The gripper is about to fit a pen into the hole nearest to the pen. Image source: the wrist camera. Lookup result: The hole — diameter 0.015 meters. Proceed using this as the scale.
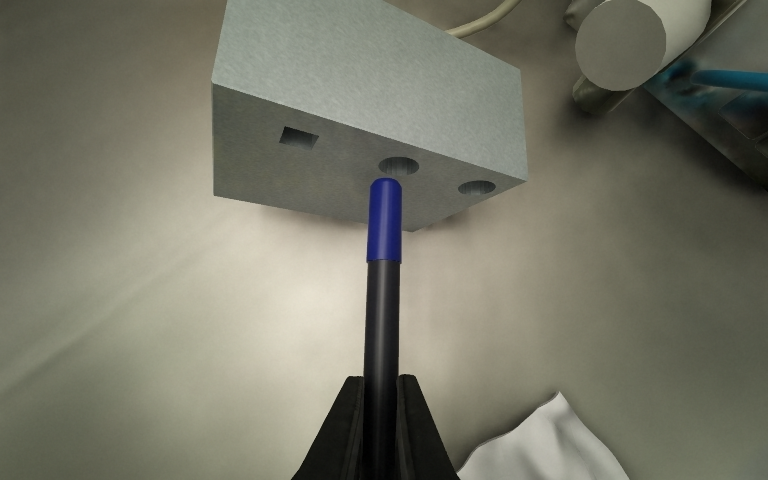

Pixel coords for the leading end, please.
(386, 183)
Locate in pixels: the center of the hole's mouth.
(398, 166)
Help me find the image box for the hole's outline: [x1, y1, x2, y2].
[378, 156, 419, 175]
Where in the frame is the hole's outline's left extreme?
(378, 166)
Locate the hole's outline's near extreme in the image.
(399, 156)
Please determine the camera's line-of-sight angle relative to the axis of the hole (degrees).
63°
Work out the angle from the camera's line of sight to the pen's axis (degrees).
66°
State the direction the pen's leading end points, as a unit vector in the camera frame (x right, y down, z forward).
[0.03, -0.97, 0.26]
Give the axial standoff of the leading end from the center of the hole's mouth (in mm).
9.2 mm
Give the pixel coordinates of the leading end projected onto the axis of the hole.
(398, 190)
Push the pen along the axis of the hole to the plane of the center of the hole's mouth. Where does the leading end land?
(387, 159)
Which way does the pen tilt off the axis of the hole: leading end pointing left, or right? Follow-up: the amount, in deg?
Left, 1°
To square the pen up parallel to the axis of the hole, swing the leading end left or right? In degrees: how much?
Right, 1°
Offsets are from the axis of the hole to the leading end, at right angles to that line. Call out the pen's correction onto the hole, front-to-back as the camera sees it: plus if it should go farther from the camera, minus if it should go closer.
+5.3 mm
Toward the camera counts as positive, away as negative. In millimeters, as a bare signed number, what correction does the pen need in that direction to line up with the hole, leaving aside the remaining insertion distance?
-5.3
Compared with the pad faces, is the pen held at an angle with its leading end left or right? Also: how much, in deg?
0°
